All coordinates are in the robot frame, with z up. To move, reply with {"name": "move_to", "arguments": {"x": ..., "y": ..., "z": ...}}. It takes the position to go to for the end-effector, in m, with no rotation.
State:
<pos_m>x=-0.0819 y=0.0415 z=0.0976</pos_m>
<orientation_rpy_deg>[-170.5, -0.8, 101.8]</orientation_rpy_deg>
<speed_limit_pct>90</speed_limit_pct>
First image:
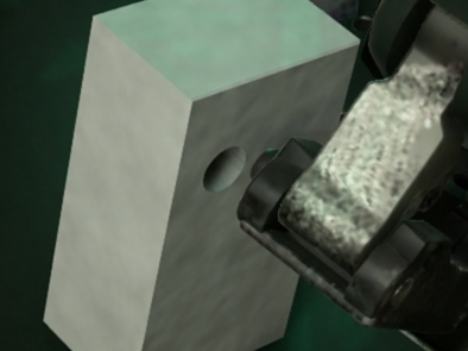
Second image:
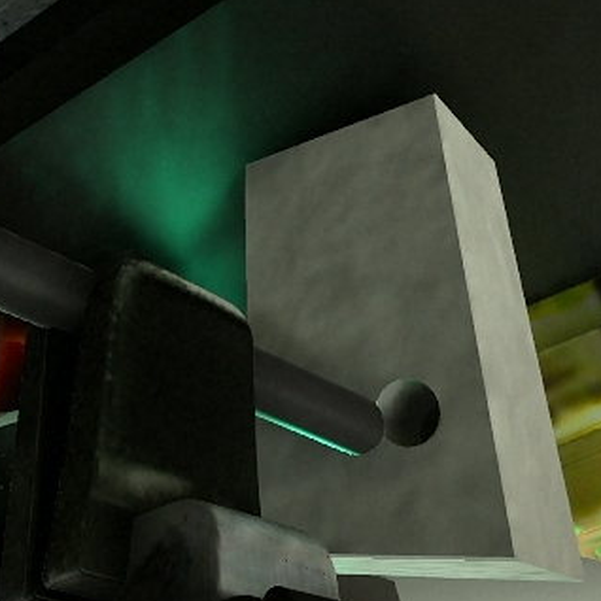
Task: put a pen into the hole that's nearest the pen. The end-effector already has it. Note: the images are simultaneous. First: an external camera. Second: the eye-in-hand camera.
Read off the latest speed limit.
90%

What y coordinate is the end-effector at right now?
0.0415
